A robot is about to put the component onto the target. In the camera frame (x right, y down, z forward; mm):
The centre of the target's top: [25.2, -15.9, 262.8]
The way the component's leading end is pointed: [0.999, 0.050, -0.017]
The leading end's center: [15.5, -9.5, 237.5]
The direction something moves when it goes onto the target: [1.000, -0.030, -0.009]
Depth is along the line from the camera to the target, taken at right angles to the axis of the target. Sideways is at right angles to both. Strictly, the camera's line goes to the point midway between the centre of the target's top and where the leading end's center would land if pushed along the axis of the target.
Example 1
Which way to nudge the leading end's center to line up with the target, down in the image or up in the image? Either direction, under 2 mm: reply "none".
up
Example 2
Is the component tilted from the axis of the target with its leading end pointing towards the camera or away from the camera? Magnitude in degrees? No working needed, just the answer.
towards, 1°
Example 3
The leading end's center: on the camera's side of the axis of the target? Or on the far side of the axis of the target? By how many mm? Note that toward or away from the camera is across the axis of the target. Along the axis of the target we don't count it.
camera's side, 25.7 mm
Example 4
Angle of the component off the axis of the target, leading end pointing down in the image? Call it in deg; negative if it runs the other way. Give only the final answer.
5
